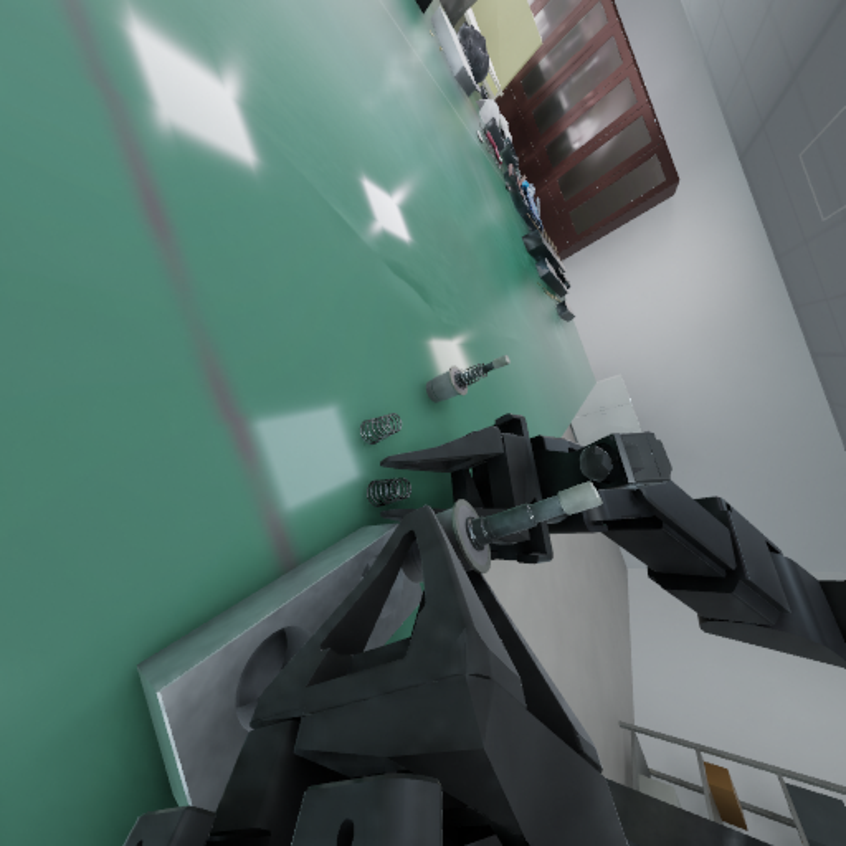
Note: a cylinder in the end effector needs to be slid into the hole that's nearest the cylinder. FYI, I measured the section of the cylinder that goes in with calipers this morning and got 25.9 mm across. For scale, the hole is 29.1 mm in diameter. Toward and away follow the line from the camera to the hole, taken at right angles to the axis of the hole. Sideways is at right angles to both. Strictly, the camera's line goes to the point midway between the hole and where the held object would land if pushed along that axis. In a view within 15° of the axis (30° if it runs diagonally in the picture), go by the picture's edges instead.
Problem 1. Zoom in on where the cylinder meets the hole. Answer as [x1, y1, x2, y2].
[310, 420, 650, 760]
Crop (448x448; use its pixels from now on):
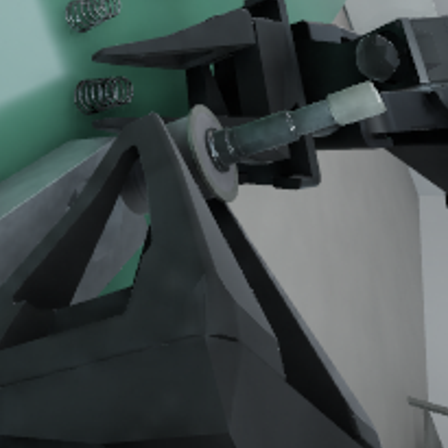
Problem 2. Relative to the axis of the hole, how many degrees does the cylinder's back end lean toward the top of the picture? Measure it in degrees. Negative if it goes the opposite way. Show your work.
Leading end at (135, 177)
50 mm back along its center line: (265, 133)
If it were straight, that would be at (267, 176)
The difference has a component of 45.3 px toward the top of the picture
At about 3.65 px/mm, that's 45.3 / 3.65 = 12.4 mm
Its back end leans asin(12.4 / 50) = 14° that way, so its leading end points toward the bottom of the picture
Final answer: +14
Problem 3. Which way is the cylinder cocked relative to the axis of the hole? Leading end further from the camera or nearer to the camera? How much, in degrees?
nearer, 7°
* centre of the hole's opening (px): (95, 216)
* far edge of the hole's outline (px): (122, 216)
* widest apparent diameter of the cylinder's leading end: 74 px
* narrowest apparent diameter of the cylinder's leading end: 38 px
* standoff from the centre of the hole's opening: 23.4 mm
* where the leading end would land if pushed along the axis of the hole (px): (91, 177)
